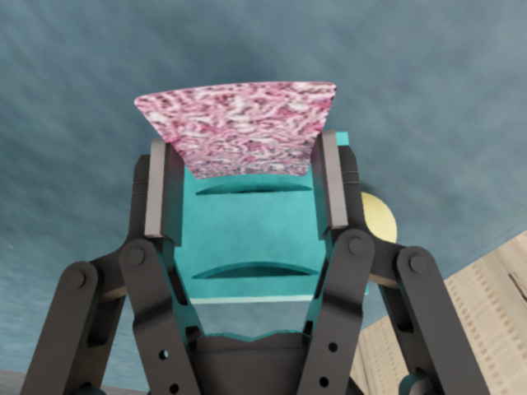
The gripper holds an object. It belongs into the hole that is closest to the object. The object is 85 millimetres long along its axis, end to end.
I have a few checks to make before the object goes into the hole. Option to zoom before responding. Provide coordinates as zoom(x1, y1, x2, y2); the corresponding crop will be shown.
zoom(40, 0, 340, 300)
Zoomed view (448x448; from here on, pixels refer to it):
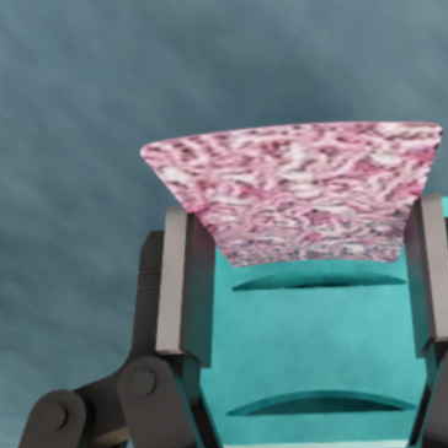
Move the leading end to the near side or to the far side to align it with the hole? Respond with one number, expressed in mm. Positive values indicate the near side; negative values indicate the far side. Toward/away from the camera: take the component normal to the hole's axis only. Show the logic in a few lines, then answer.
Leading end at (315, 262), hole at (318, 277)
Gap along the axis ≈ 2.9 mm
Pushed straight in, it lands at (315, 265)
Its miss has a component of 12.4 px to the far side
Scale that way ≈ 2.66 px/mm
Offset = 12.4 / 2.66 = 4.7 mm
Answer: 4.7
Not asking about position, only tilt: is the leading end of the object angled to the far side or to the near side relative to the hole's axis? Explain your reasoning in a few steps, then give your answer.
If it were straight, the object would be seen about 25° from end-on
It's seen about 16° from end-on
Its back end leans 25 - 16 = 9° to the near side, so its leading end points to the far side
Answer: far side
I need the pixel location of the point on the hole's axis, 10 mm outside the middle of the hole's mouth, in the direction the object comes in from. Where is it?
(317, 265)
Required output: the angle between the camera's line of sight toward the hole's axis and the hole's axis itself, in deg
23°
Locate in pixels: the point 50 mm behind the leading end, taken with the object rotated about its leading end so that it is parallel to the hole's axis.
(303, 178)
